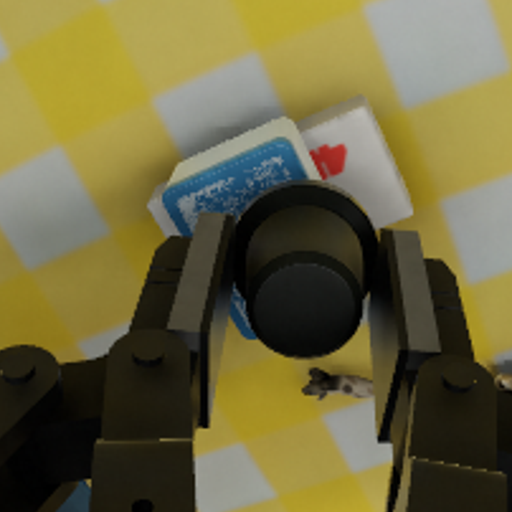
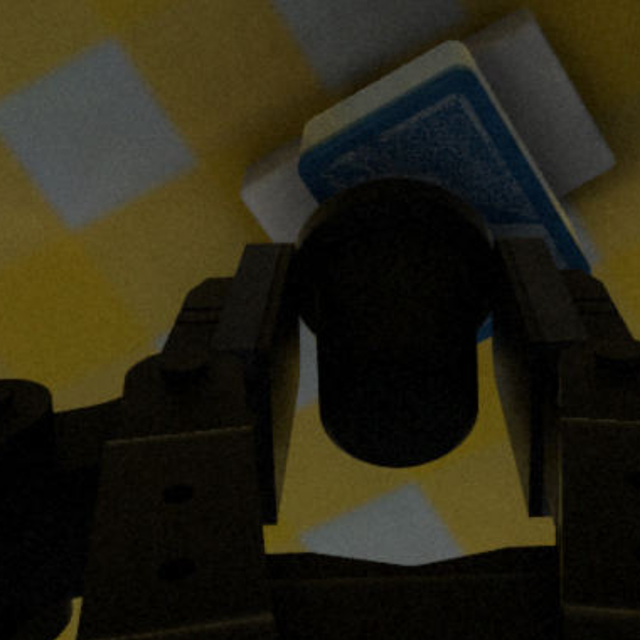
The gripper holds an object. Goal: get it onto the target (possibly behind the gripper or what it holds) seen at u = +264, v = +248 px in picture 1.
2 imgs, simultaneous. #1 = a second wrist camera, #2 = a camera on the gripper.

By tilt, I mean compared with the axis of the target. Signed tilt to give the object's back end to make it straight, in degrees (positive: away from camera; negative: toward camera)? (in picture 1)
+10°
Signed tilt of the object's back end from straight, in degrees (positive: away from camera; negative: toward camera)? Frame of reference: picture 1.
-10°
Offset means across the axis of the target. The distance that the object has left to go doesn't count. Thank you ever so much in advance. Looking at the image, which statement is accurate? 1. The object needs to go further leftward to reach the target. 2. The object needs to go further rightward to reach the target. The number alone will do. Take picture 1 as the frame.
1
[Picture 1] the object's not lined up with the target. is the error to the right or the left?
to the right
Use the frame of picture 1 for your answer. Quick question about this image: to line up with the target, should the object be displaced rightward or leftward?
It should be displaced leftward.
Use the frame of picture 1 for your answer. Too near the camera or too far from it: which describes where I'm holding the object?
Too near the camera.
